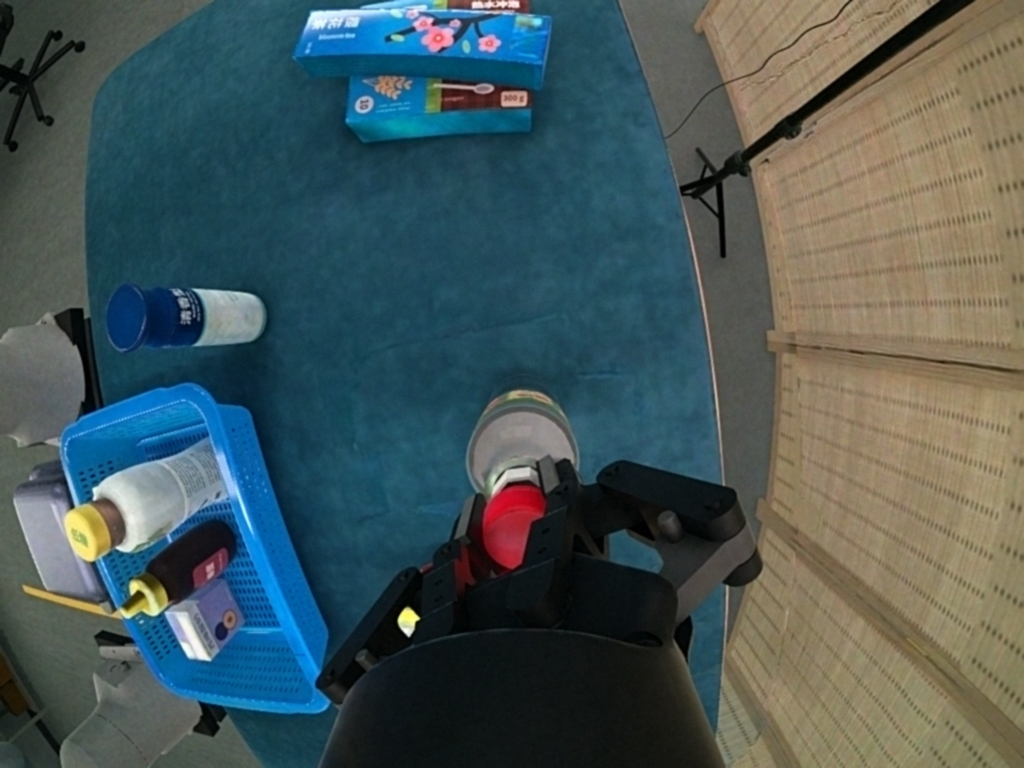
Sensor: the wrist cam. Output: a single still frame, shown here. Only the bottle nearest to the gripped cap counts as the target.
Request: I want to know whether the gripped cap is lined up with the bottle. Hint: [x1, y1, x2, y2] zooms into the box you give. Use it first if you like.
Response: [470, 450, 590, 570]
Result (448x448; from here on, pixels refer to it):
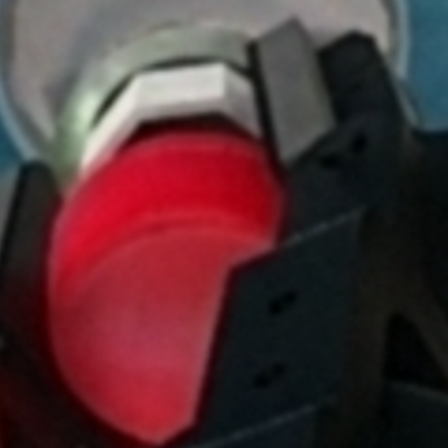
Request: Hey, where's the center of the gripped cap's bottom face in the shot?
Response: [194, 260]
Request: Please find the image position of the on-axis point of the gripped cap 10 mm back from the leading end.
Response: [195, 307]
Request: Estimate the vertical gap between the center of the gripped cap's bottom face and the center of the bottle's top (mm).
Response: 5.0
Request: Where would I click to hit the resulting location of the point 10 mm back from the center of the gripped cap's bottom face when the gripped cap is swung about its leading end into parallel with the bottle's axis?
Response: [193, 299]
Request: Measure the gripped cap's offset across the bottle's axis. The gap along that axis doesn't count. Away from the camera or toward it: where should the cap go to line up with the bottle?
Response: Toward it
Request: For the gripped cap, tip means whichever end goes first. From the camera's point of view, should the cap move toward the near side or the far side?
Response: Toward the near side.
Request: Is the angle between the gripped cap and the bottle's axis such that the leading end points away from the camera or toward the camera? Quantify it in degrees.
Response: 6° toward
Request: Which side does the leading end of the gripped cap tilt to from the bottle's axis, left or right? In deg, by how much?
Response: 1° left
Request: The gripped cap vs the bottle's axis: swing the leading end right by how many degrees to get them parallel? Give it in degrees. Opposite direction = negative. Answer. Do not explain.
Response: 1
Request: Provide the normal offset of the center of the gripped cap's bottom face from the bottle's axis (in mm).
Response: 4.7
